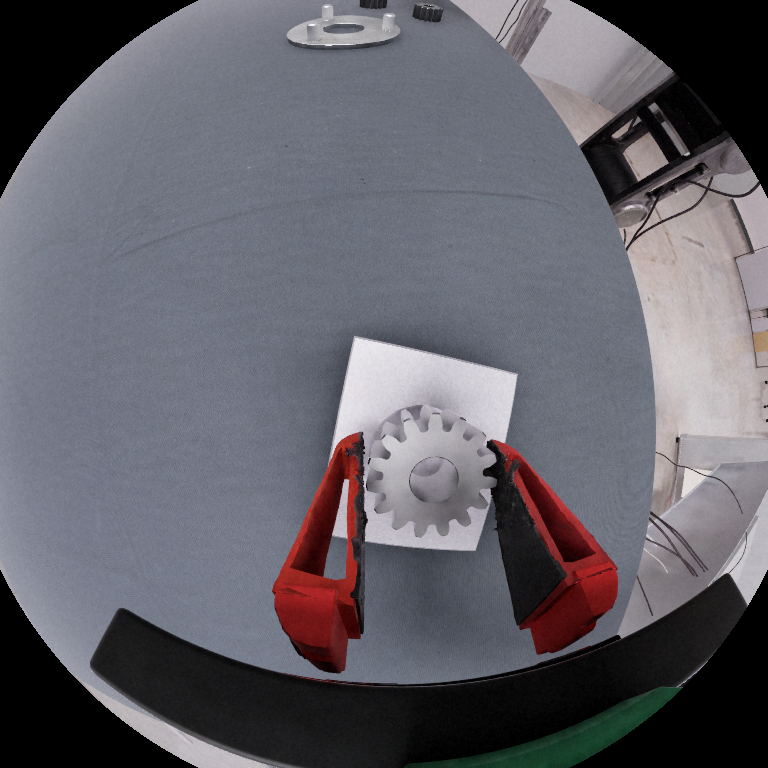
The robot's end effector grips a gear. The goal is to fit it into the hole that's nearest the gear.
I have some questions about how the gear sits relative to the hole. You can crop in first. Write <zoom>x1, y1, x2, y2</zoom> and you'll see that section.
<zoom>310, 350, 520, 560</zoom>
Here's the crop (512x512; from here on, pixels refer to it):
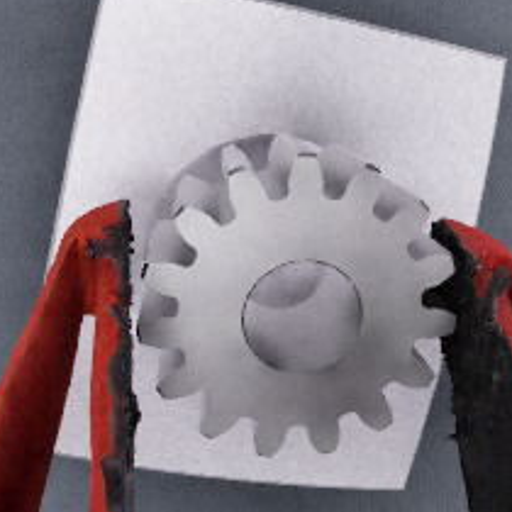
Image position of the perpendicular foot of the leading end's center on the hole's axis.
(286, 277)
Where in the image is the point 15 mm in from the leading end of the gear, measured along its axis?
(292, 292)
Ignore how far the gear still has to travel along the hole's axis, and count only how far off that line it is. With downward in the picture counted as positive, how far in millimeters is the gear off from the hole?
-2.2 mm
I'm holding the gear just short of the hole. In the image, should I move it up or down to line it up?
down
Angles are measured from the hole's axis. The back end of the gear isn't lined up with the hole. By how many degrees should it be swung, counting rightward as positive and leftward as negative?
+6°
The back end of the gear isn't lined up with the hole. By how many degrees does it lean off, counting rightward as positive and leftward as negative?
-6°
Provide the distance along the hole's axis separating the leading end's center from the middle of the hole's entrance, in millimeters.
16.1
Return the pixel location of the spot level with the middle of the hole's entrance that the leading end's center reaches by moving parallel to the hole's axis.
(260, 245)
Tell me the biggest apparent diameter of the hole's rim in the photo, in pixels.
244
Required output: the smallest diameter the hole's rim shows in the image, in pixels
230
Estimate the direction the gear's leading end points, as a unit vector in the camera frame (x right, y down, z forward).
[0.02, -0.02, 1.00]
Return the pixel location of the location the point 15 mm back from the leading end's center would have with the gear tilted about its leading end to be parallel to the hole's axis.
(304, 287)
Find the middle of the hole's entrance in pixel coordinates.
(265, 257)
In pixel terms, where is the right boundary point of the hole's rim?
(381, 251)
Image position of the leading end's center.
(280, 264)
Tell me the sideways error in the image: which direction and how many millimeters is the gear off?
Left, 1.0 mm
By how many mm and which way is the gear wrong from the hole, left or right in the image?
1.0 mm left
